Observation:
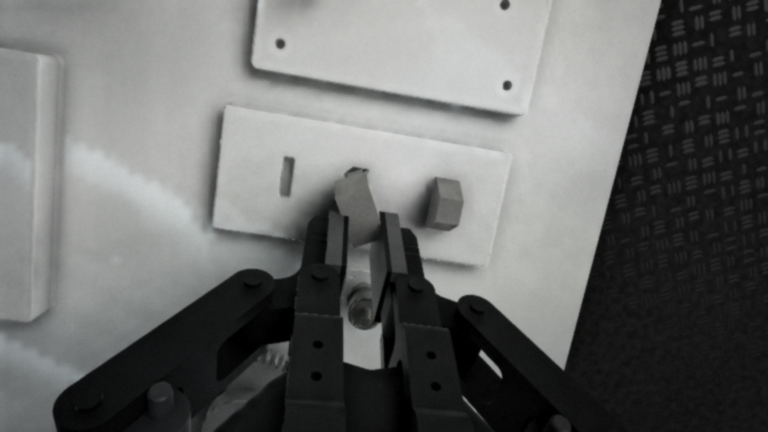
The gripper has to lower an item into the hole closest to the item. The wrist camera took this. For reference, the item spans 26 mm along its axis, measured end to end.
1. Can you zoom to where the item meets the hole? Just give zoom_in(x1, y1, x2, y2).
zoom_in(310, 140, 410, 240)
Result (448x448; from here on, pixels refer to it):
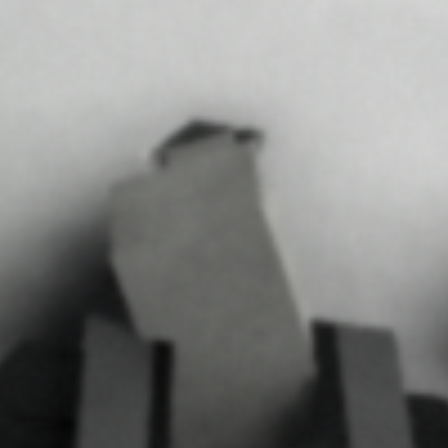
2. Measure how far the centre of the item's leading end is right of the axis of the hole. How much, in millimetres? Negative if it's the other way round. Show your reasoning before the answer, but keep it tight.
Leading end at (216,227), hole at (191,223)
Gap along the axis ≈ 4.9 mm
Pushed straight in, it lands at (215,218)
Its miss has a component of 23.7 px right
Scale that way ≈ 11.0 px/mm
Offset = 23.7 / 11.0 = 2.2 mm
Answer: 2.2
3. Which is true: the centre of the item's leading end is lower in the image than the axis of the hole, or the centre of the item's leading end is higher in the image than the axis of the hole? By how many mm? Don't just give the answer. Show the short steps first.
Leading end at (216,227), hole at (191,223)
Gap along the axis ≈ 4.9 mm
Pushed straight in, it lands at (215,218)
Its miss has a component of 5.2 px up in the image
Scale that way ≈ 10.87 px/mm
Offset = 5.2 / 10.87 = 0.5 mm
Answer: 0.5 mm higher
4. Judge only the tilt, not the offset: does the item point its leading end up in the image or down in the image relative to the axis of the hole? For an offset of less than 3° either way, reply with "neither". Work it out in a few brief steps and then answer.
Leading end at (216,227)
20 mm back along its center line: (225,319)
If it were straight, that would be at (221,267)
The difference has a component of 53.5 px down in the image
At about 12.2 px/mm, that's 53.5 / 12.2 = 4.4 mm
Its tail end leans asin(4.4 / 20) = 13° that way, so its leading end points up in the image
Answer: Up
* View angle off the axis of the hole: 9°
